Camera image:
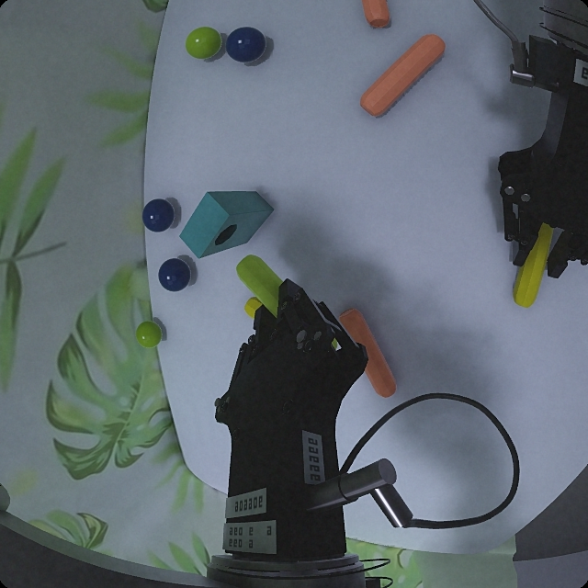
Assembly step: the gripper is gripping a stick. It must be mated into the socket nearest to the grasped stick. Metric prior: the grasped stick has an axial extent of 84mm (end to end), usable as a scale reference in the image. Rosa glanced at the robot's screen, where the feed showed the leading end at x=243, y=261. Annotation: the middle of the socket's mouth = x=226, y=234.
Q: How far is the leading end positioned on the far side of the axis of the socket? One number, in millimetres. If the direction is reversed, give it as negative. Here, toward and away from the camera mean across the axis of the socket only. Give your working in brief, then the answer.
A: Leading end at x=243, y=261, socket at x=226, y=234
Gap along the axis ≈ 23.2 mm
Pushed straight in, it lands at x=221, y=237
Its miss has a component of 1.2 px closer to the camera
Scale that way ≈ 0.48 px/mm
Offset = 1.2 / 0.48 = 2.5 mm
Answer: -2.5
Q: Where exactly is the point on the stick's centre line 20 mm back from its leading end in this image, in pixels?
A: x=263, y=282
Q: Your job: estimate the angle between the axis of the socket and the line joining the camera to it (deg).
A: 71
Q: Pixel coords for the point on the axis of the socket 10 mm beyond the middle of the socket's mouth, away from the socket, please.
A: x=235, y=244
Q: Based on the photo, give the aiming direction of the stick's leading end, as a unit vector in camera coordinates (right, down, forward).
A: [-0.69, -0.72, 0.02]
